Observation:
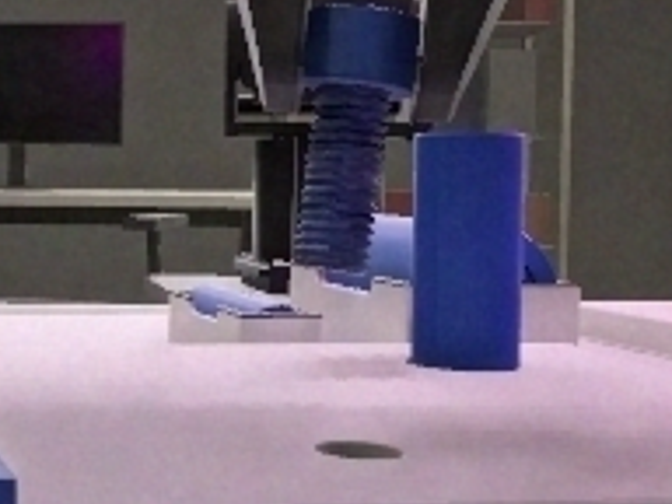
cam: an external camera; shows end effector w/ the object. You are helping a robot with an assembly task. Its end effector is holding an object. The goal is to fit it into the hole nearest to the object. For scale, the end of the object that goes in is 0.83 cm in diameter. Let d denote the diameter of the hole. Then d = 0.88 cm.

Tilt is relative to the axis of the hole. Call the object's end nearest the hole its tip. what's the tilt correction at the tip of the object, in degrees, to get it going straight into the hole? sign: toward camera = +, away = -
-6°
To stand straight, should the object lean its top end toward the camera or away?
toward
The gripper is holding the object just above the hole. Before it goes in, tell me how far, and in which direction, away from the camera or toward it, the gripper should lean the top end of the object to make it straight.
6 degrees, toward the camera
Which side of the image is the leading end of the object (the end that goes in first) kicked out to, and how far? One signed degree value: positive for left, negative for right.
7°
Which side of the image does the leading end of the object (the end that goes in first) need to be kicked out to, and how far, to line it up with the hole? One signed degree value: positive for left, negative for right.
-7°
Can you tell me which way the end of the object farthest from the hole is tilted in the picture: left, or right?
Right
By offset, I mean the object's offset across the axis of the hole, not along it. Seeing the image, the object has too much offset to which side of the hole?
The left
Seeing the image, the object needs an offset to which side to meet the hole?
The right
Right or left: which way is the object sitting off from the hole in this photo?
left
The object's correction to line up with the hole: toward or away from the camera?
Toward
